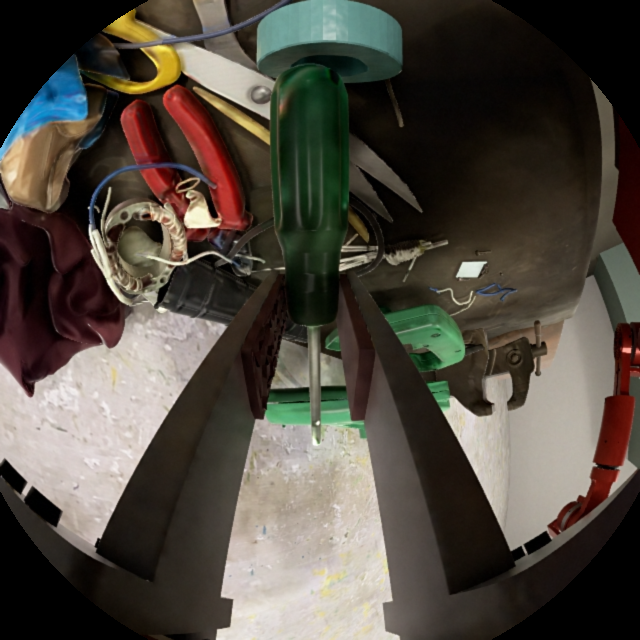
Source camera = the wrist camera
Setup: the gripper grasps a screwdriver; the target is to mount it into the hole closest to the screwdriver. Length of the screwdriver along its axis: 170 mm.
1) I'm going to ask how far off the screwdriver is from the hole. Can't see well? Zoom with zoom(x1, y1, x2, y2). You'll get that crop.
zoom(100, 0, 470, 370)
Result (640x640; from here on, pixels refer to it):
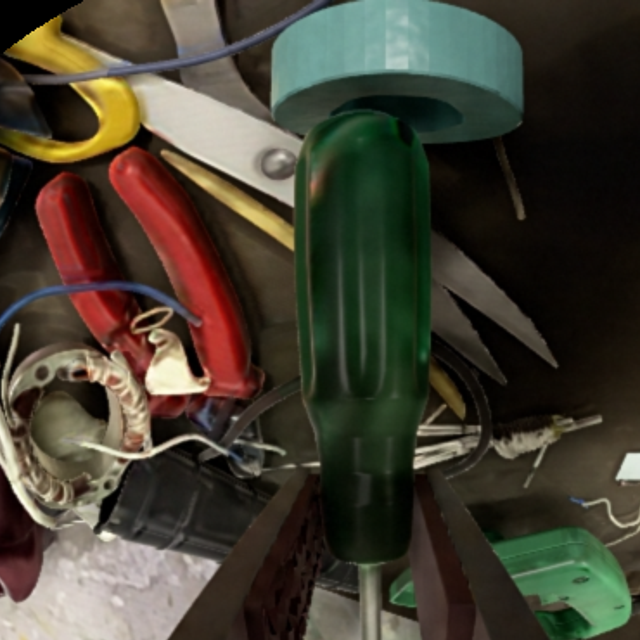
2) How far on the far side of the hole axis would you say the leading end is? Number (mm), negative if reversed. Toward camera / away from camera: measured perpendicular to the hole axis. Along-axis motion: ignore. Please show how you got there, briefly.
Leading end at x=361, y=123, hole at x=397, y=116
Gap along the axis ≈ 5.3 mm
Pushed straight in, it lands at x=362, y=103
Its miss has a component of 12.4 px to the near side
Scale that way ≈ 1.3 px/mm
Offset = 12.4 / 1.3 = 9.5 mm
Final answer: -9.5
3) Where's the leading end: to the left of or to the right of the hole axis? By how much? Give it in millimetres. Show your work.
Leading end at x=361, y=123, hole at x=397, y=116
Gap along the axis ≈ 5.3 mm
Pushed straight in, it lands at x=362, y=103
Its miss has a component of 35.1 px left
Scale that way ≈ 4.56 px/mm
Offset = 35.1 / 4.56 = 7.7 mm
Final answer: Left, 7.7 mm
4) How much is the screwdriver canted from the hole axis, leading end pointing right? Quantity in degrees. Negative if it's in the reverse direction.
-1
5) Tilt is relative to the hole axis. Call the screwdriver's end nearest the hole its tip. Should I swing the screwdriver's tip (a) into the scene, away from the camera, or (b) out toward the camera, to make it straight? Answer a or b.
b
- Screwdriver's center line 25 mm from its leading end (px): x=362, y=217
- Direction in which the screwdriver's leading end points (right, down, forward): [-0.01, -0.93, -0.38]
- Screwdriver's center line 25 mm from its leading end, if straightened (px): x=362, y=224
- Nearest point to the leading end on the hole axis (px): x=397, y=134
